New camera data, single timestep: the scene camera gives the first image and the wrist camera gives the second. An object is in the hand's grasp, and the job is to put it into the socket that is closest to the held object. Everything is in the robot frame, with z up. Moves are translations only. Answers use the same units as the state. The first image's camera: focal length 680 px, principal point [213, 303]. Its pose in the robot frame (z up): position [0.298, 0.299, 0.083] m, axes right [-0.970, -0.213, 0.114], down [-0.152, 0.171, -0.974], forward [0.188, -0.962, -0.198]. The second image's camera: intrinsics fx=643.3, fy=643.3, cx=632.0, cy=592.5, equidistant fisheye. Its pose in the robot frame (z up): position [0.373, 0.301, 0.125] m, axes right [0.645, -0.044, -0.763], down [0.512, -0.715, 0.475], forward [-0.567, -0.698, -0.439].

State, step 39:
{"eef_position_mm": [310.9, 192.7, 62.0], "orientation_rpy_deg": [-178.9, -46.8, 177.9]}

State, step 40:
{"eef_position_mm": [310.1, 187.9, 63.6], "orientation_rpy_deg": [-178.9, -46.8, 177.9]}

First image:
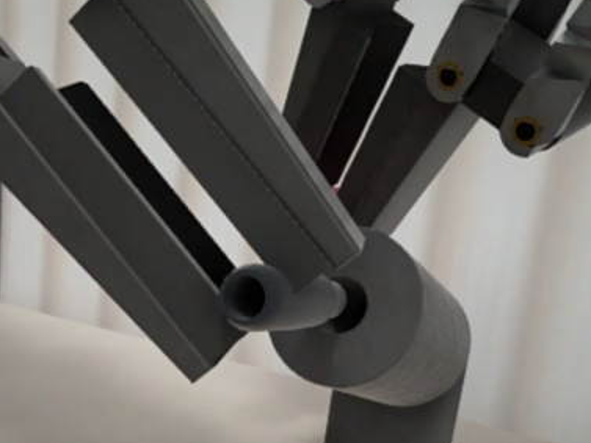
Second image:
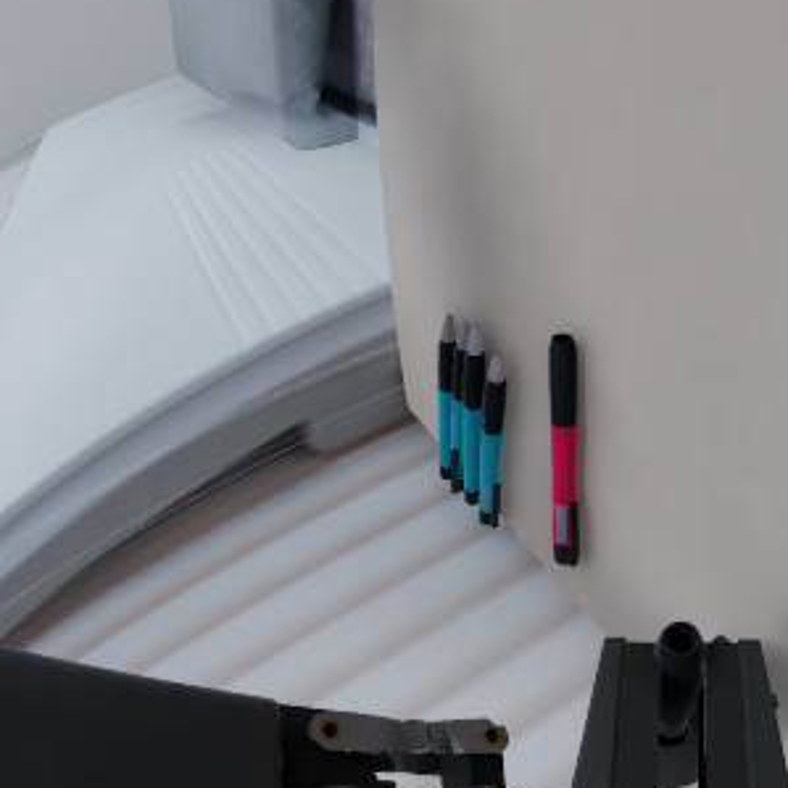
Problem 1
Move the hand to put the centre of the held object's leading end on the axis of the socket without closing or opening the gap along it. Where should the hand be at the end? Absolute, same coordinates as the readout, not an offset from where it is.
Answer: [309.5, 188.1, 63.7]

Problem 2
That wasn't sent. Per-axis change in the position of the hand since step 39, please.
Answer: [-0.8, -4.8, 1.6]
